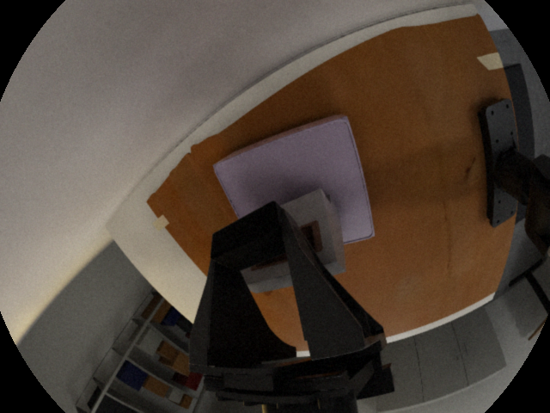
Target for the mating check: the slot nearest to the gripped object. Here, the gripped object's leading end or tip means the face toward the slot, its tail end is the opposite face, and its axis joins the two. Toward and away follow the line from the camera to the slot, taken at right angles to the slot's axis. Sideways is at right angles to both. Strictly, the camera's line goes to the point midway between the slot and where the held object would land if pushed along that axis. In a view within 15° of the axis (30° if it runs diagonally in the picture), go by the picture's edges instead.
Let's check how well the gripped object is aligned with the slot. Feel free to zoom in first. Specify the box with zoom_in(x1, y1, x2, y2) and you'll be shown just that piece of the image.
zoom_in(200, 190, 330, 320)
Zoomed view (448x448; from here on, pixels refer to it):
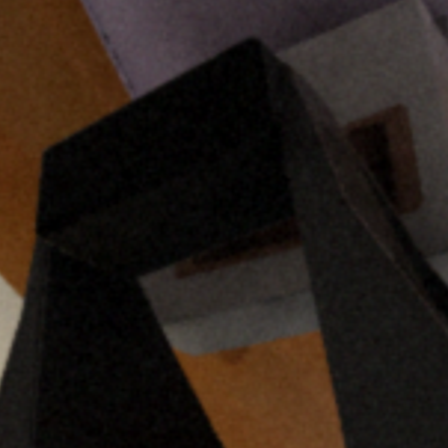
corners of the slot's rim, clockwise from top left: (194, 187), (384, 118), (398, 206), (192, 267)
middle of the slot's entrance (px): (285, 196)
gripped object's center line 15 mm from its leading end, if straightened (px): (176, 166)
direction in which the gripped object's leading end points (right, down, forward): [0.55, 0.53, 0.65]
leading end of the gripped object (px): (225, 200)
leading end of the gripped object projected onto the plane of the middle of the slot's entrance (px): (293, 247)
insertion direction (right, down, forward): [0.54, 0.54, 0.65]
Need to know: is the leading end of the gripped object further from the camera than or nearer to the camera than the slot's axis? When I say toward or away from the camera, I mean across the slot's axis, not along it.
nearer
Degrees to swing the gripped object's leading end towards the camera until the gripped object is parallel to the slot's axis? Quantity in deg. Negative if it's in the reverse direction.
0
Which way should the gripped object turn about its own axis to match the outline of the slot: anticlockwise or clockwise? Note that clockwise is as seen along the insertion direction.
clockwise
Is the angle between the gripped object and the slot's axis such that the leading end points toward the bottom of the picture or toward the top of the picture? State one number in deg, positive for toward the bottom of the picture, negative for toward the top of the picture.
-1
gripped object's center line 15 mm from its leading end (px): (175, 167)
